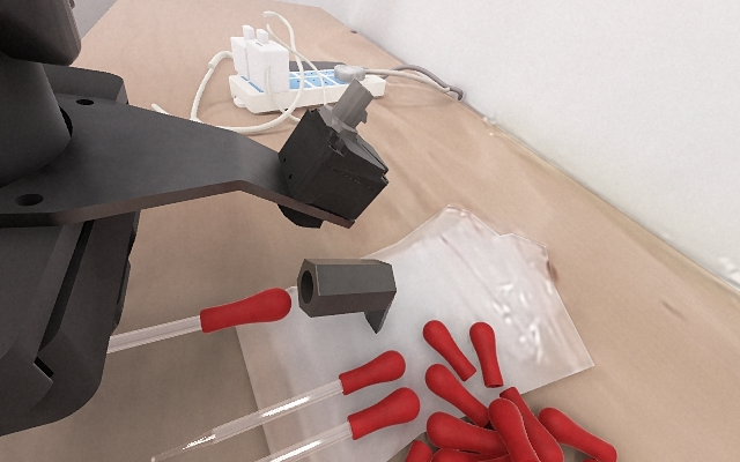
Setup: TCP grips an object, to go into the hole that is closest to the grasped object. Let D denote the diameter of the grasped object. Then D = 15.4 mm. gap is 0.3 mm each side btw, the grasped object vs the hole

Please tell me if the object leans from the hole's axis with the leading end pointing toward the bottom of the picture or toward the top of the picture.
Up
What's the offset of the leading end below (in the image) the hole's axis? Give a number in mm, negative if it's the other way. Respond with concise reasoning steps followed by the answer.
Leading end at (291, 300), hole at (306, 286)
Gap along the axis ≈ 6.5 mm
Pushed straight in, it lands at (304, 299)
Its miss has a component of 12.1 px toward the bottom of the picture
Scale that way ≈ 2.08 px/mm
Offset = 12.1 / 2.08 = 5.8 mm
So: 5.8
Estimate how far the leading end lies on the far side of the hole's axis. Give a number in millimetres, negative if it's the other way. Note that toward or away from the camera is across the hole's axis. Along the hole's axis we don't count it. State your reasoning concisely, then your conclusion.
Leading end at (291, 300), hole at (306, 286)
Gap along the axis ≈ 6.5 mm
Pushed straight in, it lands at (304, 299)
Its miss has a component of 2.6 px further from the camera
Scale that way ≈ 0.77 px/mm
Offset = 2.6 / 0.77 = 3.4 mm
So: 3.4
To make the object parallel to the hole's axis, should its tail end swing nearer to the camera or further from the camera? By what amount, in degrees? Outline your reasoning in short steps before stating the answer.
If it were straight, the object would be seen about 71° from end-on
It's seen about 85° from end-on
Its tail end leans 85 - 71 = 14° further from the camera, so its leading end points nearer to the camera
So: 14° nearer
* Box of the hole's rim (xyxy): [300, 270, 313, 303]
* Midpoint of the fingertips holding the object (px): (65, 375)
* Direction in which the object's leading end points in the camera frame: [0.91, -0.16, 0.38]
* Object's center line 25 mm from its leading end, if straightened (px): (234, 304)
